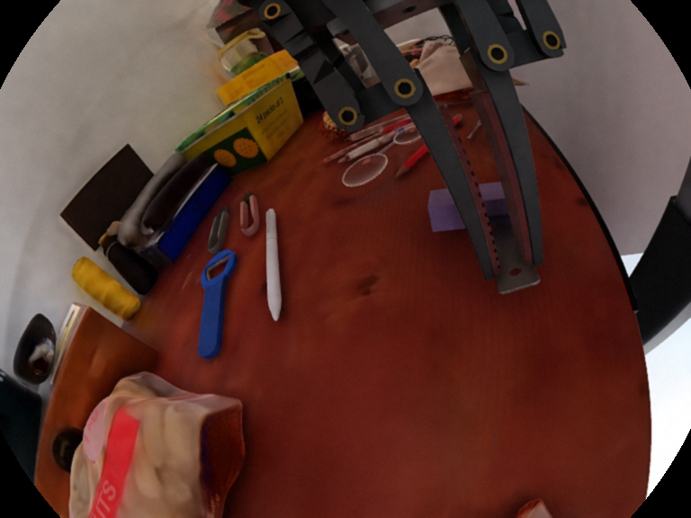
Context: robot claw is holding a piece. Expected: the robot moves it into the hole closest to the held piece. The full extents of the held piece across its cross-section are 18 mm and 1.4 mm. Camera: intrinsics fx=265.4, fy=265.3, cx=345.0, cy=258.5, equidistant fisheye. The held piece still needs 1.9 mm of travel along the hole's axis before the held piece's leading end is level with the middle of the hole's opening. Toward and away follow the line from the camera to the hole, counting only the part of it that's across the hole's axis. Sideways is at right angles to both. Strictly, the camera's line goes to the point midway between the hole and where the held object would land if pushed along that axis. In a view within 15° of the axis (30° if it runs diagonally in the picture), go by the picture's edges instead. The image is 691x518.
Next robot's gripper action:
Tilt the piece's rear end 3 degrees left and 4 degrees closer to the camera, pivoting on its leading end. Twist it 12 degrees clockwise, as seen from its rear end. Move the piece 5.1 mm closer to the camera. Then guide it straight in.
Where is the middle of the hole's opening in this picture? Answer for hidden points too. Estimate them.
[493, 217]
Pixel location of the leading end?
[496, 227]
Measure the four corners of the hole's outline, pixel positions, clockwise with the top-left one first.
[475, 217], [510, 213], [510, 218], [476, 222]
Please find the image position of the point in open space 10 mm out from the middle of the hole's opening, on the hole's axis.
[496, 226]
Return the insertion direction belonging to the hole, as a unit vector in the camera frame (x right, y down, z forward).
[0.33, -0.54, 0.77]
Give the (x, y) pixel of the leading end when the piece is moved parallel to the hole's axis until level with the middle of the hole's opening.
[496, 226]
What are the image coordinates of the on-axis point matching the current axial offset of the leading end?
[493, 219]
